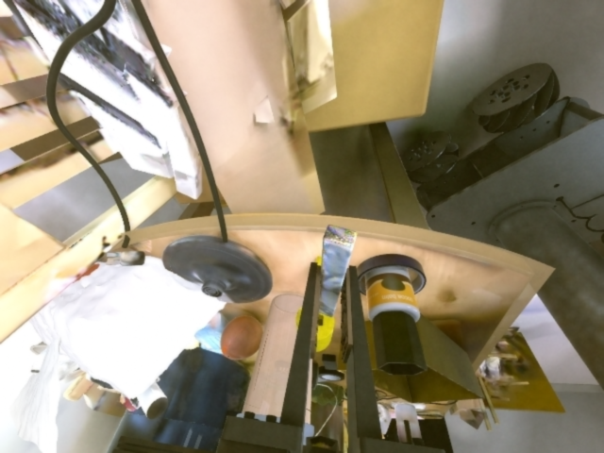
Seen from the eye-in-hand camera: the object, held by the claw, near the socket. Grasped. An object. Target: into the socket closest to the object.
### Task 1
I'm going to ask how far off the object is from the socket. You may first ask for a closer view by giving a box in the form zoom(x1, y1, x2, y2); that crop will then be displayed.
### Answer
zoom(260, 270, 360, 370)
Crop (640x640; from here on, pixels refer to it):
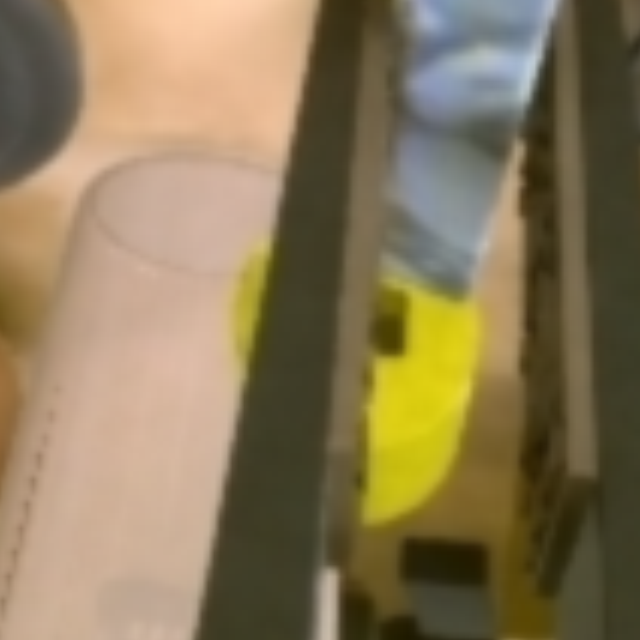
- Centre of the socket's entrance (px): x=356, y=317
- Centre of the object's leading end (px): x=428, y=258
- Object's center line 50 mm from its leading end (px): x=452, y=126
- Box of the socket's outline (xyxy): [302, 277, 409, 358]
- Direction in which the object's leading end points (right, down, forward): [0.04, 0.58, 0.81]
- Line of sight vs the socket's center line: 24°
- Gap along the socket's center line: 29.3 mm
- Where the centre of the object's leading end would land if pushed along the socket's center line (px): x=414, y=348
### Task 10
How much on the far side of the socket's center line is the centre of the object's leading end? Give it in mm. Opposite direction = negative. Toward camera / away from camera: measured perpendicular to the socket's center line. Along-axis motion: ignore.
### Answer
-3.2
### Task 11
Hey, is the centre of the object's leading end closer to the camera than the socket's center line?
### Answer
Yes
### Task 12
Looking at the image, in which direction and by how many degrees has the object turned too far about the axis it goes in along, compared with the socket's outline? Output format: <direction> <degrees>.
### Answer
clockwise 15
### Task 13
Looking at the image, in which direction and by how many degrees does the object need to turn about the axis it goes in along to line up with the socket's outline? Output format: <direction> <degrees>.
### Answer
counterclockwise 15
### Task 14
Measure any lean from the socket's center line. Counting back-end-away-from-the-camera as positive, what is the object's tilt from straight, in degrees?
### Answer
-10 degrees
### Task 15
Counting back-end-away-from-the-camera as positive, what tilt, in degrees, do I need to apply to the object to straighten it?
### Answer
10 degrees
